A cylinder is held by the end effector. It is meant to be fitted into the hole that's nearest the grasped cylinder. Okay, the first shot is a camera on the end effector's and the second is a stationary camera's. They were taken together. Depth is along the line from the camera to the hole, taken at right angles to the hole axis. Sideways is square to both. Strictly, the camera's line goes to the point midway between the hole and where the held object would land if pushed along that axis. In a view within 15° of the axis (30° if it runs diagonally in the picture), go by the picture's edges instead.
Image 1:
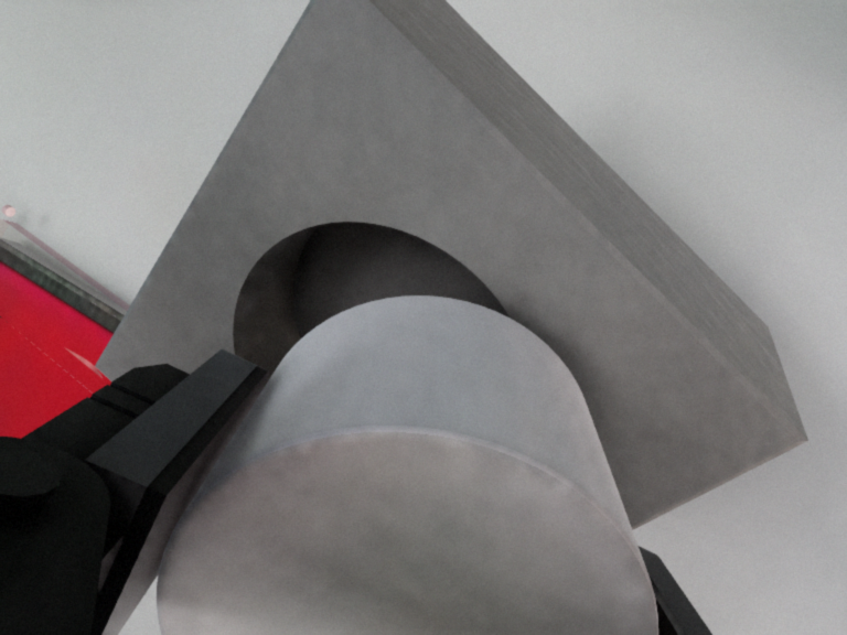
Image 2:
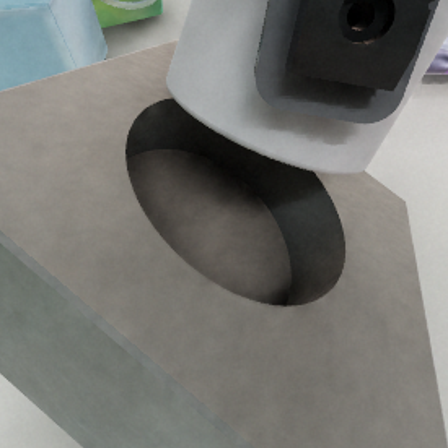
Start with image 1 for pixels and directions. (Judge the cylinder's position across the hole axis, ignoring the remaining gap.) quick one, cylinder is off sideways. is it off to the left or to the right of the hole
to the right
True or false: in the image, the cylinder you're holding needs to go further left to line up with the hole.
True
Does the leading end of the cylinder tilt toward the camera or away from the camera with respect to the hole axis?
away
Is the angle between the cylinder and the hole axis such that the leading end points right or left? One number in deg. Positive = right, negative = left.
-12
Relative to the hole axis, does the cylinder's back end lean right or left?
right
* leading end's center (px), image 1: (423, 447)
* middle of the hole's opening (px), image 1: (372, 379)
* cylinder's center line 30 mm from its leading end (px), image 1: (407, 594)
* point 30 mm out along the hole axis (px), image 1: (283, 487)
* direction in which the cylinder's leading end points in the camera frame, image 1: [0.07, -0.38, 0.92]
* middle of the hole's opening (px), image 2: (245, 178)
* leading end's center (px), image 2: (265, 117)
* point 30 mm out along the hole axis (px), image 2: (328, 82)
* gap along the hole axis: 9.9 mm
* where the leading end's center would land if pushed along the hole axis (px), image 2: (244, 143)
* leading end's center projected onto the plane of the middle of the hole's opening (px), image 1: (442, 414)
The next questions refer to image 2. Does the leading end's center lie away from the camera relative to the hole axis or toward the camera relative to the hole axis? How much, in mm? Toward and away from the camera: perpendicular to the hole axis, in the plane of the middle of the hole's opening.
away, 12.9 mm
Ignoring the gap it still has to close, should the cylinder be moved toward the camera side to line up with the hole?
Yes
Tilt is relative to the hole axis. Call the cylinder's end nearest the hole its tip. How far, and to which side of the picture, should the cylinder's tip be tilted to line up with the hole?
13° to the left
